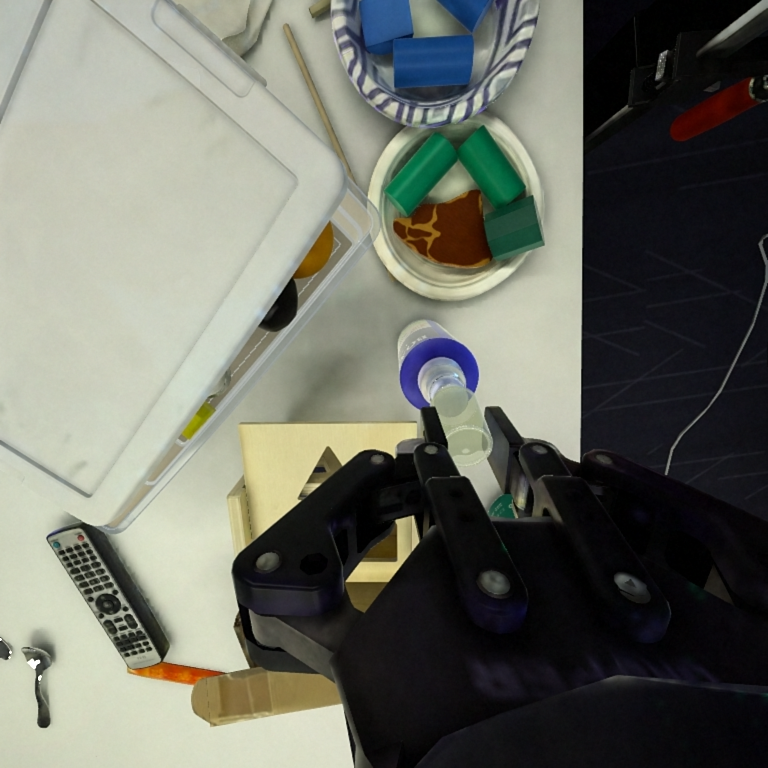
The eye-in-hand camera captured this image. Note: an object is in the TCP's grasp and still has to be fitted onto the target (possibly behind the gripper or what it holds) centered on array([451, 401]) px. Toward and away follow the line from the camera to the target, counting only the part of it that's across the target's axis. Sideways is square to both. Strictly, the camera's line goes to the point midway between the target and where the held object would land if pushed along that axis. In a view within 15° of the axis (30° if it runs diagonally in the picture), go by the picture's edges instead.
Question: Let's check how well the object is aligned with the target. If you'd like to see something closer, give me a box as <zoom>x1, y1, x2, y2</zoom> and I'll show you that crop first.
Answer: <zoom>380, 360, 500, 480</zoom>
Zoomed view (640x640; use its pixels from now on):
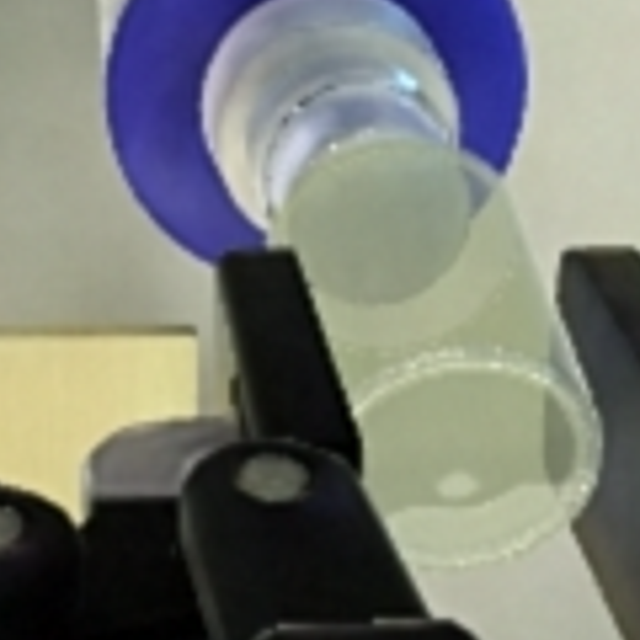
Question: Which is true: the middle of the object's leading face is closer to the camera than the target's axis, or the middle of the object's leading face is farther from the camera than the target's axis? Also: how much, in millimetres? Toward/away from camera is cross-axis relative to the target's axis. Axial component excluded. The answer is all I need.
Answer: 2.2 mm farther
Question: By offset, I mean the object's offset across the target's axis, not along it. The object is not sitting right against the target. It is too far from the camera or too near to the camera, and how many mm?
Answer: Too far from the camera, by 2.2 mm.
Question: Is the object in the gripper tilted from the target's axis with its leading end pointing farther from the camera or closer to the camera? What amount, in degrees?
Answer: 12 degrees closer
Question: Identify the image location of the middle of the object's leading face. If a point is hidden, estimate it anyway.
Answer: (393, 250)
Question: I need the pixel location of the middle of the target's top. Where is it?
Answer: (379, 218)
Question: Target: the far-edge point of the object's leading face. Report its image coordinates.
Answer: (444, 343)
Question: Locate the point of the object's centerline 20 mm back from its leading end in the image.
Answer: (432, 377)
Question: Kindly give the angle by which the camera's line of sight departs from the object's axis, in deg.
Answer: 34
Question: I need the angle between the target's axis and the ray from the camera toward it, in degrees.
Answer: 20
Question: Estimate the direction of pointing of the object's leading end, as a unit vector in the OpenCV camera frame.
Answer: [0.00, -0.48, 0.88]
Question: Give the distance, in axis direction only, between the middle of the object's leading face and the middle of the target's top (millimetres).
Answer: 3.2
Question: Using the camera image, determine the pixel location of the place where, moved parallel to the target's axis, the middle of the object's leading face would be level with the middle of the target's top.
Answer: (388, 239)
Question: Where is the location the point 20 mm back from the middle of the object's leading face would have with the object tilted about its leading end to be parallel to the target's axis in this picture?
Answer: (433, 327)
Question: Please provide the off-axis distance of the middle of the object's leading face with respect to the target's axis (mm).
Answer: 2.2
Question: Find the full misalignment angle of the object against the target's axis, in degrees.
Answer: 14
